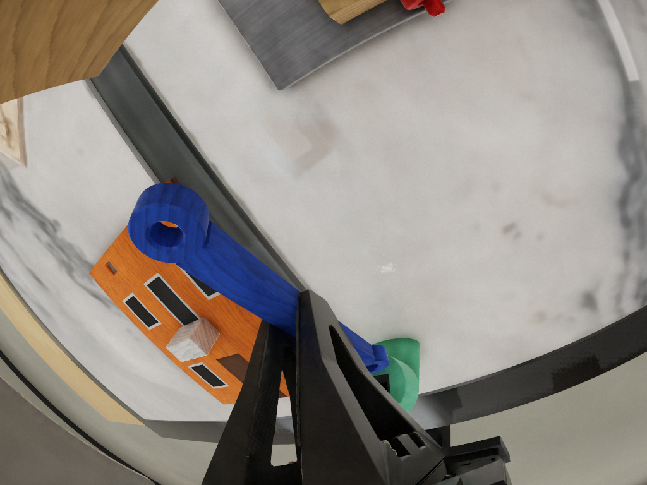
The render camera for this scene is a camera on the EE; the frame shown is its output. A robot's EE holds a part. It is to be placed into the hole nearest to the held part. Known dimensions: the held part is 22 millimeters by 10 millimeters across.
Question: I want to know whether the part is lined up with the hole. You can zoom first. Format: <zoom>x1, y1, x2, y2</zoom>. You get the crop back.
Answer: <zoom>320, 310, 420, 410</zoom>
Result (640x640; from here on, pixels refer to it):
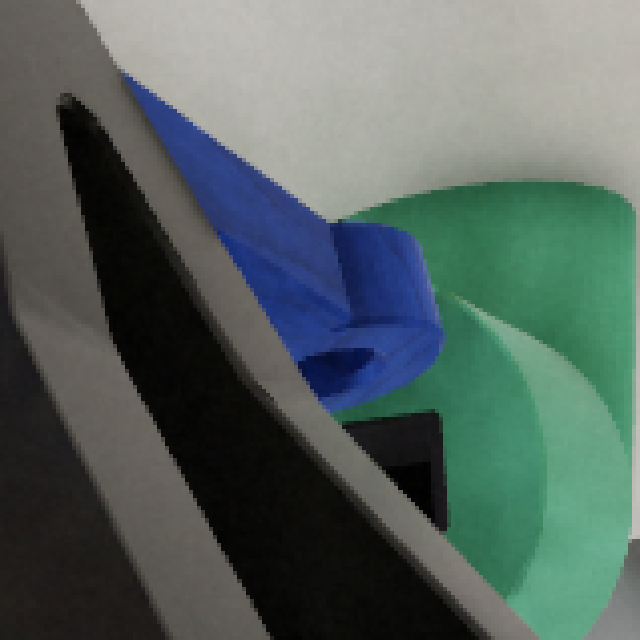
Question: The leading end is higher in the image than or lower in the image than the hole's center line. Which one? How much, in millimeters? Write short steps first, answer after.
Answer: Leading end at (358, 353), hole at (319, 487)
Gap along the axis ≈ 9.9 mm
Pushed straight in, it lands at (394, 367)
Its miss has a component of 136.9 px toward the top of the picture
Scale that way ≈ 10.25 px/mm
Offset = 136.9 / 10.25 = 13.4 mm
Answer: Higher, 13.4 mm
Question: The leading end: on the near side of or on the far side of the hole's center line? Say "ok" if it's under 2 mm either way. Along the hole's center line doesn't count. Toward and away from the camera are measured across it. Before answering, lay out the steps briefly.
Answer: Leading end at (358, 353), hole at (319, 487)
Gap along the axis ≈ 9.9 mm
Pushed straight in, it lands at (394, 367)
Its miss has a component of 31.7 px to the near side
Scale that way ≈ 9.55 px/mm
Offset = 31.7 / 9.55 = 3.3 mm
Answer: Near side
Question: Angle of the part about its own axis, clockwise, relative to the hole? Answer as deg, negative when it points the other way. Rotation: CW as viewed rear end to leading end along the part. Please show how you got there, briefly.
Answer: Across its leading end, its midline runs from (305, 373) to (412, 332)
Matched to the hole, that would run from (303, 361) to (414, 343)
So it's rolled about 12° counterclockwise
Answer: -12
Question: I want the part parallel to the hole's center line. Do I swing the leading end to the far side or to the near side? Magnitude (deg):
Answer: Far side, 4°
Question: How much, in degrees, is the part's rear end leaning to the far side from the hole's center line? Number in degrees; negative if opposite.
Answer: 4
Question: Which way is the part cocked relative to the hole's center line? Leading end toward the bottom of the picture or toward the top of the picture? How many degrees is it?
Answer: Down, 4°
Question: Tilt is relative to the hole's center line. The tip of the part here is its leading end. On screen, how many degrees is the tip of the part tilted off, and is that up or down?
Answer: 4°, down
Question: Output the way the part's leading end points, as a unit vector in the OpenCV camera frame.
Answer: [0.51, 0.54, 0.67]
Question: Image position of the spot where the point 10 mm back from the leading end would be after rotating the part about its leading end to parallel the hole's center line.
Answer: (319, 336)
